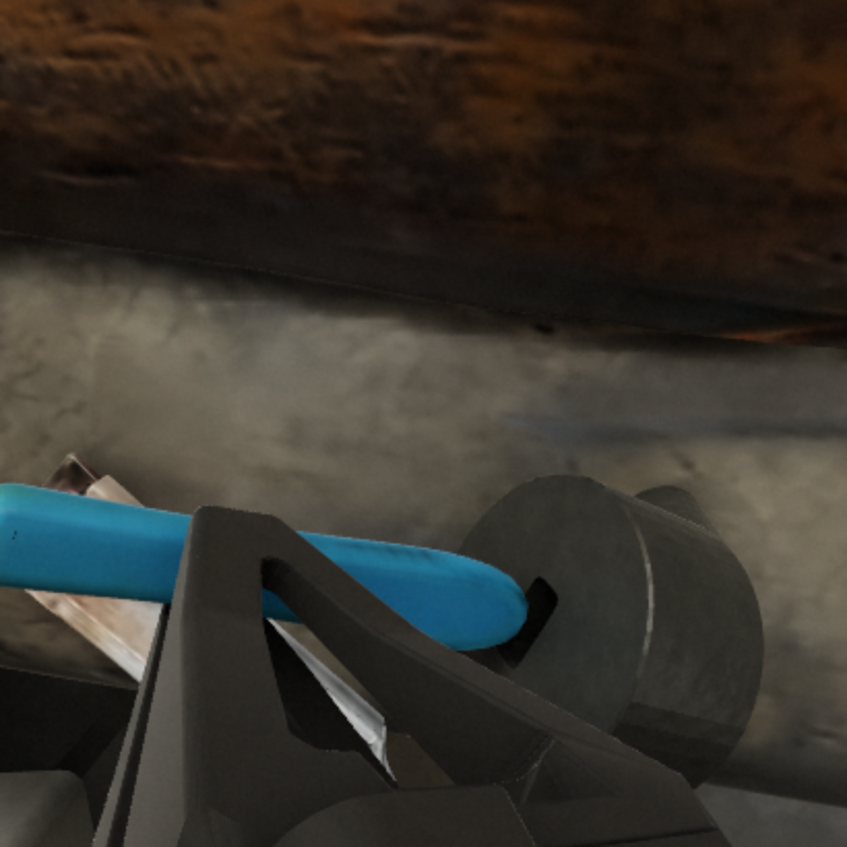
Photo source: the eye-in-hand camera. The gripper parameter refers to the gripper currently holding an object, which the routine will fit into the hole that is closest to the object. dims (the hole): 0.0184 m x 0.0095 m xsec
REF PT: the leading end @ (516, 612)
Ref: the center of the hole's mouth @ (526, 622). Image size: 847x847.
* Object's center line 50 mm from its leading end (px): (300, 580)
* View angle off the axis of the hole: 48.5 deg
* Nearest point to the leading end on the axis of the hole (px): (519, 620)
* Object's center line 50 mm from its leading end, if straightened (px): (303, 549)
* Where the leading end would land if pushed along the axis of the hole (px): (523, 614)
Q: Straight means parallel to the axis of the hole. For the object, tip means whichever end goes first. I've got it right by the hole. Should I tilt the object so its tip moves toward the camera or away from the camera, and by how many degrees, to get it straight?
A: Tip toward the camera, 2.0°
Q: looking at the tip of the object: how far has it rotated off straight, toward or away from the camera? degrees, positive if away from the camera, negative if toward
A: +2.0°
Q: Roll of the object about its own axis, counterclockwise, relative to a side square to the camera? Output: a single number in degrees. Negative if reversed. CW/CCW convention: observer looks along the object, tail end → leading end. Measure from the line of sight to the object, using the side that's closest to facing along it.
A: -29.8
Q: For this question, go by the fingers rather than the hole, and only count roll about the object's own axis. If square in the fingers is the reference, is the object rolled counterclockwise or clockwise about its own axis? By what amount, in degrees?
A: Counterclockwise, 9.7 deg
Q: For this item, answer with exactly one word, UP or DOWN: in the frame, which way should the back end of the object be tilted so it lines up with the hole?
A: UP
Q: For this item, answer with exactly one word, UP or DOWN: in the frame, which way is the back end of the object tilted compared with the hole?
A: DOWN
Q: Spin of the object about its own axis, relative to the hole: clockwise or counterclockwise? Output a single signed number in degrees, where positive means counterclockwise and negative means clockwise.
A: 0.6
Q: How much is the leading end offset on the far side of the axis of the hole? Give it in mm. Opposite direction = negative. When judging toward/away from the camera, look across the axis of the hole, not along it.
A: 1.7
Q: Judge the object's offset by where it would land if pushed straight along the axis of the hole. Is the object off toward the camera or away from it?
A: away
